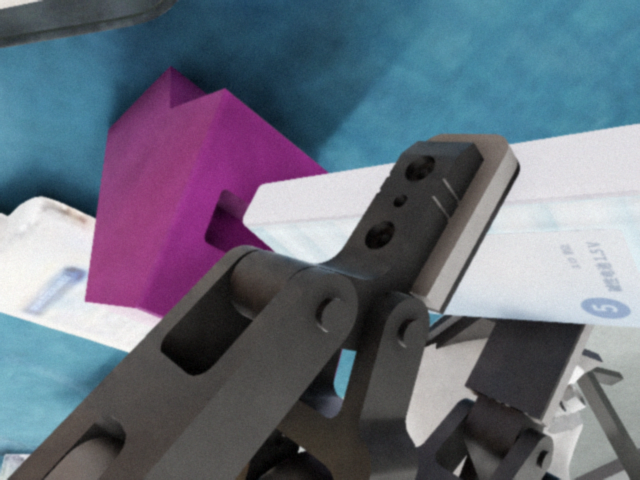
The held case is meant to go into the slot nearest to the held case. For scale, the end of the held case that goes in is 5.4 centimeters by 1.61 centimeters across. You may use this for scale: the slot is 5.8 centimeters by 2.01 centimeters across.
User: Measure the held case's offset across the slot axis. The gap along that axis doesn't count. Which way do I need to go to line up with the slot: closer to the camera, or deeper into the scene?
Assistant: Deeper into the scene.

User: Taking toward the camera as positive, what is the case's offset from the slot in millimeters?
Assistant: 4 mm

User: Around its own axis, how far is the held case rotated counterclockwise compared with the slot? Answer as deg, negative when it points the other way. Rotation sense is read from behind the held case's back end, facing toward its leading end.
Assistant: -9

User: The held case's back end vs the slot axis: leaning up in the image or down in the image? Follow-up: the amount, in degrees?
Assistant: 0 deg

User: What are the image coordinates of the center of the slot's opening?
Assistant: (273, 249)

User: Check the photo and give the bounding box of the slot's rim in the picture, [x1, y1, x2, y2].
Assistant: [202, 187, 329, 302]

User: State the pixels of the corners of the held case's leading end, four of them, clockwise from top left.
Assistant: (258, 182), (351, 271), (337, 307), (238, 222)

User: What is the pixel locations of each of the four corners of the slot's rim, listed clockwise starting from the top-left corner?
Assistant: (223, 187), (329, 256), (315, 302), (202, 240)

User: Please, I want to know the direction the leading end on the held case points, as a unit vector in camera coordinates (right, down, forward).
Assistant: [-0.73, 0.03, 0.68]

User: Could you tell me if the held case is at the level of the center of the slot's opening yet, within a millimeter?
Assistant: No

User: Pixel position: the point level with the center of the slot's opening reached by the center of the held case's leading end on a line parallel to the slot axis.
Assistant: (265, 250)

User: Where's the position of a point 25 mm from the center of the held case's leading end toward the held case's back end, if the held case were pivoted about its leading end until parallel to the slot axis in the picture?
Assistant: (357, 248)

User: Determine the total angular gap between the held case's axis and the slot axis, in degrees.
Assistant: 1 deg
